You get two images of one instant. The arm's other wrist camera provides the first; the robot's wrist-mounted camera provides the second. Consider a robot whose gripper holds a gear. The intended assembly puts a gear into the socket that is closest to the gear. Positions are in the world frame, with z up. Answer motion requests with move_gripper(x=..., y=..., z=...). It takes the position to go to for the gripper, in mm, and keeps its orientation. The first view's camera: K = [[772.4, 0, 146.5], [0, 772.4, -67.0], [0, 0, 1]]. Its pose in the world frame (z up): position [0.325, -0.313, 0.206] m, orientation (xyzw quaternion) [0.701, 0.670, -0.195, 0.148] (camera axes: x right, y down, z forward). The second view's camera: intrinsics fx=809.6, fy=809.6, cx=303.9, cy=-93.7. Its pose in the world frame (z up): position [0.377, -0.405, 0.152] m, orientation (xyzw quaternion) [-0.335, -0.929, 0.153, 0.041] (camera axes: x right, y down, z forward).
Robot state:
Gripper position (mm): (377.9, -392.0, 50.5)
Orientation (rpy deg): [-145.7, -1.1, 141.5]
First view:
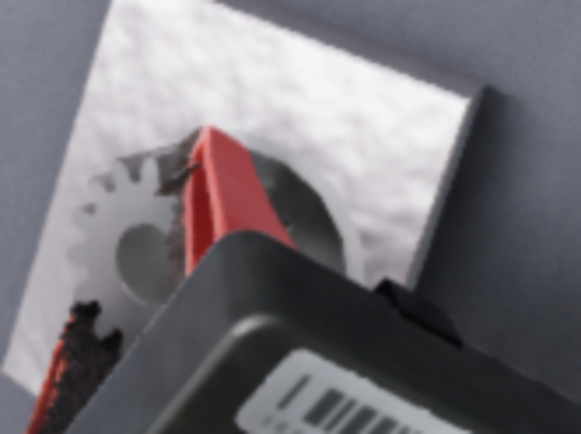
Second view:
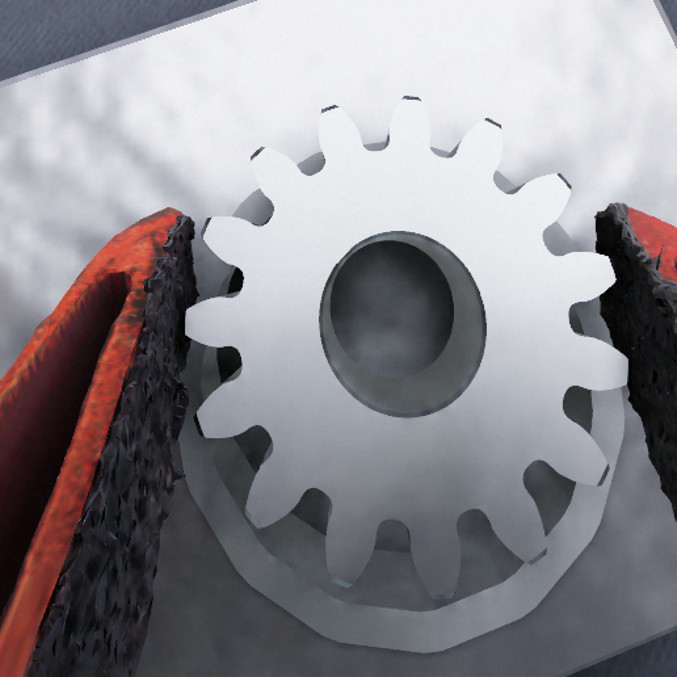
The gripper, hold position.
move_gripper(x=377.9, y=-392.0, z=50.5)

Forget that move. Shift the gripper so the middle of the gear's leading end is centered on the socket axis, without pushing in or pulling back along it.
move_gripper(x=382.6, y=-385.5, z=50.5)
